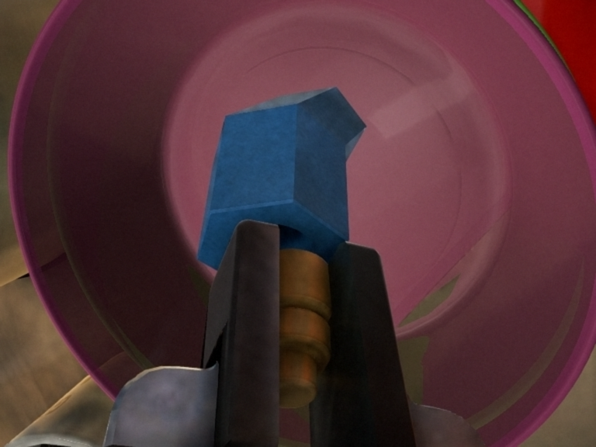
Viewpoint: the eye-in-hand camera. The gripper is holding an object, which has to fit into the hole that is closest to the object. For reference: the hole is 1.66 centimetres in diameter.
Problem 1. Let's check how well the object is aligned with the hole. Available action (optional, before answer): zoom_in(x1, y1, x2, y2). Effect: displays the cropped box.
zoom_in(150, 150, 430, 430)
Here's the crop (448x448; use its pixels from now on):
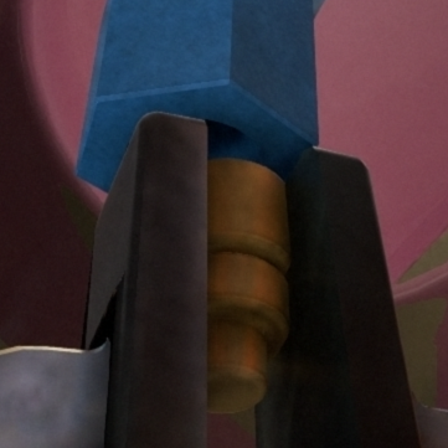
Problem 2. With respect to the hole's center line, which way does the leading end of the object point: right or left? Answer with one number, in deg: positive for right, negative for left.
-1
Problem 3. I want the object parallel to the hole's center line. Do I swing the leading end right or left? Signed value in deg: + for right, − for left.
1
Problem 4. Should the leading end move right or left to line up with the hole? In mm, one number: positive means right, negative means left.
-3.9
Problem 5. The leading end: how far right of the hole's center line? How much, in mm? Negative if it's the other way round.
3.9
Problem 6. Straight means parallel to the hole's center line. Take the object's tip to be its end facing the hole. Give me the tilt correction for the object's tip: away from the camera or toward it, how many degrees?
Toward the camera, 8°
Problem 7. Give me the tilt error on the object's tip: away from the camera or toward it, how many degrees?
Away from the camera, 8°
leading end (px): [224, 202]
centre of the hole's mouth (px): [193, 162]
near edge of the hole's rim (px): [194, 118]
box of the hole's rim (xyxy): [124, 118, 262, 201]
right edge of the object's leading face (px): [292, 204]
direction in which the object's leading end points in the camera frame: [-0.01, -0.68, 0.73]
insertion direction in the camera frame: [0.02, -0.78, 0.63]
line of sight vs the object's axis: 49°
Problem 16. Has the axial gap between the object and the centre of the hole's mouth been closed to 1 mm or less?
no
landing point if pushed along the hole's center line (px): [226, 163]
